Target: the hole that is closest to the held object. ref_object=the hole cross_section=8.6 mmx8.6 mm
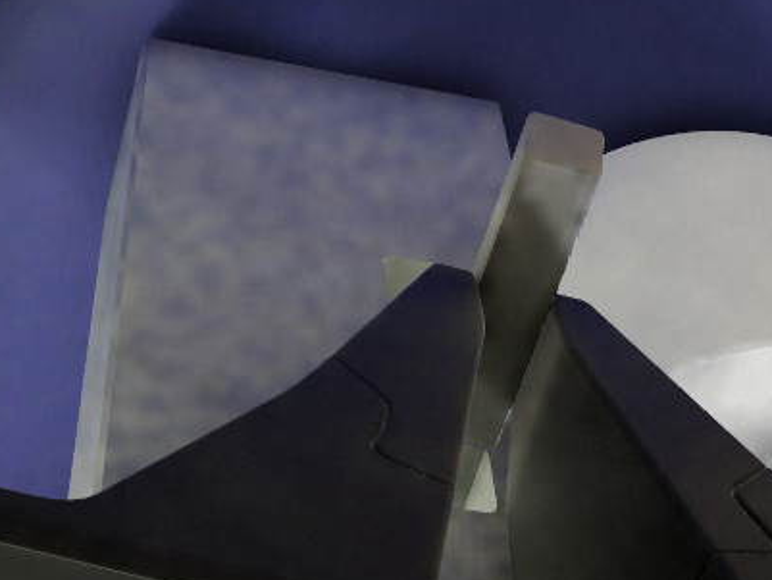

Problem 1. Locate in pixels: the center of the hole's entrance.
(448, 473)
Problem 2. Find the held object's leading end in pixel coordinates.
(463, 415)
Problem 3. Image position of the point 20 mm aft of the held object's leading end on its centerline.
(523, 255)
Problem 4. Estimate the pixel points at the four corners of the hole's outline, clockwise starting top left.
(400, 435), (487, 447), (498, 514), (407, 501)
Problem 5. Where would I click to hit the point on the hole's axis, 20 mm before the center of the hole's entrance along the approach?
(507, 305)
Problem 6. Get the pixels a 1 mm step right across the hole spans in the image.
10.8
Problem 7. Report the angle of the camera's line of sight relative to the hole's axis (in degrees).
50
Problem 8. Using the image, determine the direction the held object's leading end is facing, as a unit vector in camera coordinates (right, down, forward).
[-0.26, 0.84, 0.48]
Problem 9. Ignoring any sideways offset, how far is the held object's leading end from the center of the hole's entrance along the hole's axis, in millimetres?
4 mm
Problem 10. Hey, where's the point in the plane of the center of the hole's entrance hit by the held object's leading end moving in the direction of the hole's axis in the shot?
(453, 445)
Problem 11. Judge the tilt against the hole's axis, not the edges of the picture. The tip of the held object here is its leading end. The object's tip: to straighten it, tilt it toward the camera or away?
Toward, by 4°.
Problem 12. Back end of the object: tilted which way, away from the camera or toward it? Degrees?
Toward the camera, 4°
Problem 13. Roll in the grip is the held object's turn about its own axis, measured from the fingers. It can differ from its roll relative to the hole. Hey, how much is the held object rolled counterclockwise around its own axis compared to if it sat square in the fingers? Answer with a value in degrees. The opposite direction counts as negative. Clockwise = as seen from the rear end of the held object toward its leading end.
-3
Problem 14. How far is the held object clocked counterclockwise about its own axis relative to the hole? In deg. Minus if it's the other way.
-11
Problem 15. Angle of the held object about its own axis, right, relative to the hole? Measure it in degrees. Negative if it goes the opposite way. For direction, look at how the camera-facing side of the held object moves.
-11
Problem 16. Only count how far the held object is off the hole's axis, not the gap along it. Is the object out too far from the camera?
Yes
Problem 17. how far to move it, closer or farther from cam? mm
closer, 4 mm
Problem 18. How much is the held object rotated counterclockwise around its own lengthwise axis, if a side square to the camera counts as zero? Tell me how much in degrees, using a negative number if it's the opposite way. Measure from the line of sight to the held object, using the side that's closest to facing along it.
9
